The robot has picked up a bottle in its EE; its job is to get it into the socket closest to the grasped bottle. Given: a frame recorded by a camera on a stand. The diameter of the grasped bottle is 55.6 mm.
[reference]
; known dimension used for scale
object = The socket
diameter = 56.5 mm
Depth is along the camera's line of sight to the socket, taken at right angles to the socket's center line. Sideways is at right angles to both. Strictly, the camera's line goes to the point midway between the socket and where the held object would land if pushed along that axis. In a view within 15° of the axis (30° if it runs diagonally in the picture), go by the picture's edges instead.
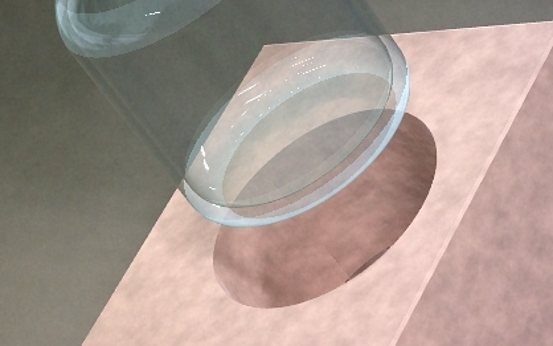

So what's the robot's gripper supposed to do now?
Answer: Tilt the bottle's tail end 3° toward the viewer, pivoting on its leading end. Move the bottle 5.8 mm to the left and 4.1 mm toward the viewer. Then slide it straight in.
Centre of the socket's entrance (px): [322, 206]
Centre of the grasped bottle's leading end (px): [308, 144]
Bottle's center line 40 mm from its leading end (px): [207, 8]
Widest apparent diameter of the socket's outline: 261 px
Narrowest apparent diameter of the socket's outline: 145 px
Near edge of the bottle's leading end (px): [347, 192]
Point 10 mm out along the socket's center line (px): [298, 175]
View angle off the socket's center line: 56°
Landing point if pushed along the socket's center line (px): [337, 181]
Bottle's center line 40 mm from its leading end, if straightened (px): [206, 14]
